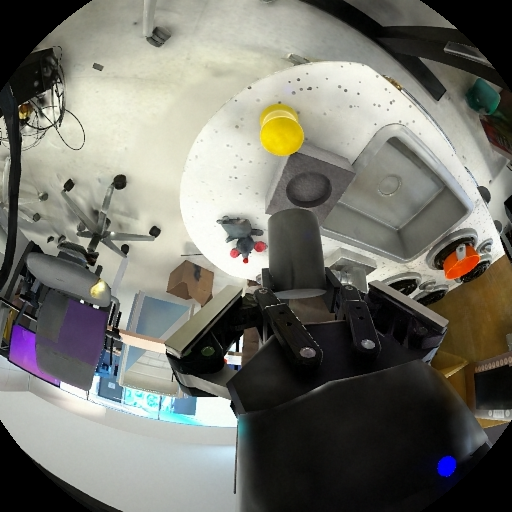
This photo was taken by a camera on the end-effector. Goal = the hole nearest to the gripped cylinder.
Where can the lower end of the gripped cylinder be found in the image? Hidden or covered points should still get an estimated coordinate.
x=292, y=221
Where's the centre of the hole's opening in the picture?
x=309, y=190
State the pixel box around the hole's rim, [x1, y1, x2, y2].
[286, 171, 332, 207]
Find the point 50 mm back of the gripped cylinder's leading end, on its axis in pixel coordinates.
x=297, y=279
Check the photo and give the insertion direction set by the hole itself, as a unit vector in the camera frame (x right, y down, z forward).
[0.04, -0.82, 0.56]
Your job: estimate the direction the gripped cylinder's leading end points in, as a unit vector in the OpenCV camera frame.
[-0.01, -0.94, 0.35]
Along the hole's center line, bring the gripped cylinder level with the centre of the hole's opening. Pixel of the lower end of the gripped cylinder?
x=289, y=192
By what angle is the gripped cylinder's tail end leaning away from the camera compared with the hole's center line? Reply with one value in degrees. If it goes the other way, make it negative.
14
